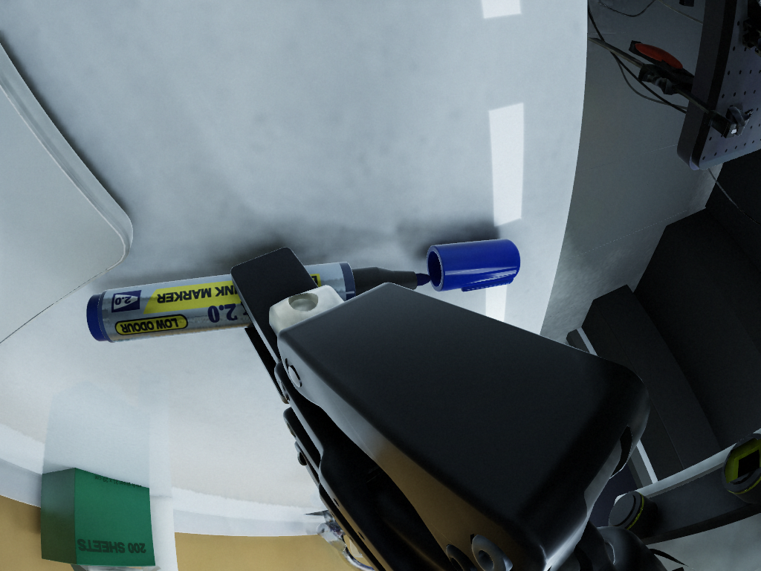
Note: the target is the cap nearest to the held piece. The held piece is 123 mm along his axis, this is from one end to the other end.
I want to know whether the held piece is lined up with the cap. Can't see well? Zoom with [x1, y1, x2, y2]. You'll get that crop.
[380, 210, 500, 330]
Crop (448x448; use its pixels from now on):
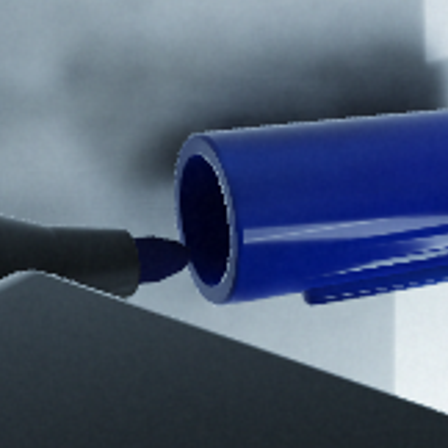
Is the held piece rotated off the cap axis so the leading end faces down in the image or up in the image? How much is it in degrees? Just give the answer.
down, 1°
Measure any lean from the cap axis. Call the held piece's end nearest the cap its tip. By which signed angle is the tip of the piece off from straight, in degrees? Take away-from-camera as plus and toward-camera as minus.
+5°
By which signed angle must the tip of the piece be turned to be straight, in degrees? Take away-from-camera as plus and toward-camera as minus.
-5°
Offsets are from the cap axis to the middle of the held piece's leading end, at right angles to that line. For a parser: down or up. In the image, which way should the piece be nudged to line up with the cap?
up
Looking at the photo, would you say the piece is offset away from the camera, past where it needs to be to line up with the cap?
No
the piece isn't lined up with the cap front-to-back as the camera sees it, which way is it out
forward, toward the camera
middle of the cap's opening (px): [204, 220]
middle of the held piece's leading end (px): [190, 254]
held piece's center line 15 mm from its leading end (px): [49, 271]
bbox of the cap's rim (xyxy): [180, 154, 229, 286]
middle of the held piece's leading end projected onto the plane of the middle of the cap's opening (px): [215, 251]
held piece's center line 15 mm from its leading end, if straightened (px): [46, 275]
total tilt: 5°
